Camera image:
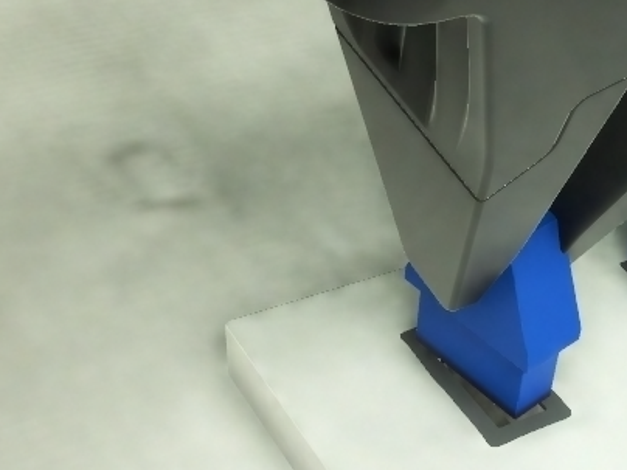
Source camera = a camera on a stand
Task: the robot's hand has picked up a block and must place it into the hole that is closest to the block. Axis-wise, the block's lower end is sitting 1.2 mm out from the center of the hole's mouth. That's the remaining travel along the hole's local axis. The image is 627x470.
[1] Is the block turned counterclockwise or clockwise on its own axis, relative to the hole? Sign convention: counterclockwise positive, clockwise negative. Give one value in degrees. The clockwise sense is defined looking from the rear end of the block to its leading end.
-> 13.5
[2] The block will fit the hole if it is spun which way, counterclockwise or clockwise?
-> clockwise
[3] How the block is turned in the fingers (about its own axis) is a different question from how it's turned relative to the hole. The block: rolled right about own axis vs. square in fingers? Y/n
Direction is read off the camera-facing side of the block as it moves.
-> yes
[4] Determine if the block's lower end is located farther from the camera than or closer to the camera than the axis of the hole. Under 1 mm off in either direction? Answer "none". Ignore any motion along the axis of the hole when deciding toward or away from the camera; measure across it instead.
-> none
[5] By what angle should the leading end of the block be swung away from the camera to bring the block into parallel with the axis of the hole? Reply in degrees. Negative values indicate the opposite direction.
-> -4.0
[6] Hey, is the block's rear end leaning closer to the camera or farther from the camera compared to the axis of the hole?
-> closer
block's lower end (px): (482, 367)
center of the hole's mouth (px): (482, 373)
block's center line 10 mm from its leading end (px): (490, 309)
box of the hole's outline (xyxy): [420, 321, 548, 429]
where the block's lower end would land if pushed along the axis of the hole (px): (481, 373)
